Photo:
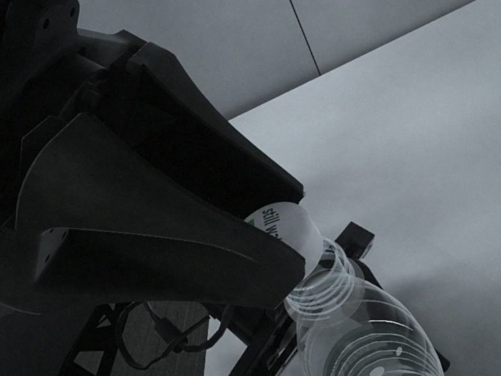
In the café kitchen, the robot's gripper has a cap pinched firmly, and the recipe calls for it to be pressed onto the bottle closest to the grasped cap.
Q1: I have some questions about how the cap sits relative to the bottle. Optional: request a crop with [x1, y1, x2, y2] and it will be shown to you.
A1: [190, 190, 350, 350]
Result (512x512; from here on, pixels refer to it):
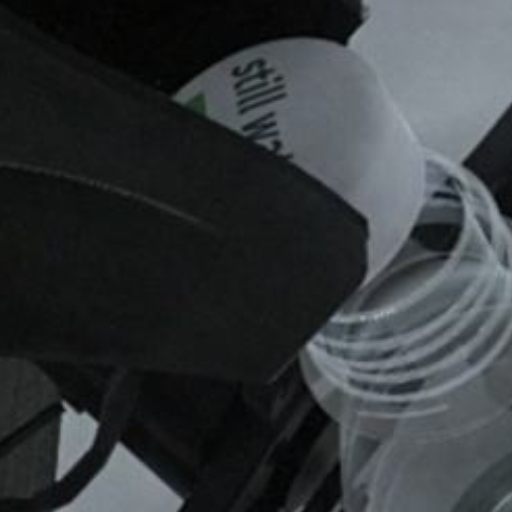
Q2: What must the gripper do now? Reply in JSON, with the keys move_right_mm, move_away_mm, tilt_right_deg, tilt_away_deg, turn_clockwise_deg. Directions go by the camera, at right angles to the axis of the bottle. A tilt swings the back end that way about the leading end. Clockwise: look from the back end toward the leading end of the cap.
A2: {"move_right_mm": 5.8, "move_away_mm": -4.3, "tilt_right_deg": 0, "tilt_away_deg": -1, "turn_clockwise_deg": 0}
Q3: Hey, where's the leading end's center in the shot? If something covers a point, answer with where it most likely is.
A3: [294, 206]
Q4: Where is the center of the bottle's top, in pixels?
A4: [367, 224]
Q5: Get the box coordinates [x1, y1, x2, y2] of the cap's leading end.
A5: [173, 102, 426, 327]
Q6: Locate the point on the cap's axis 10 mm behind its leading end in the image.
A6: [255, 148]
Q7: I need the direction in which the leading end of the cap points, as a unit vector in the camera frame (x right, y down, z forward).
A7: [0.47, 0.72, 0.52]
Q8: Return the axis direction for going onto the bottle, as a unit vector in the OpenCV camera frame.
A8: [0.46, 0.72, 0.53]
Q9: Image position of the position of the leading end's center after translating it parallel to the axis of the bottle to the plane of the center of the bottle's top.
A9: [309, 229]
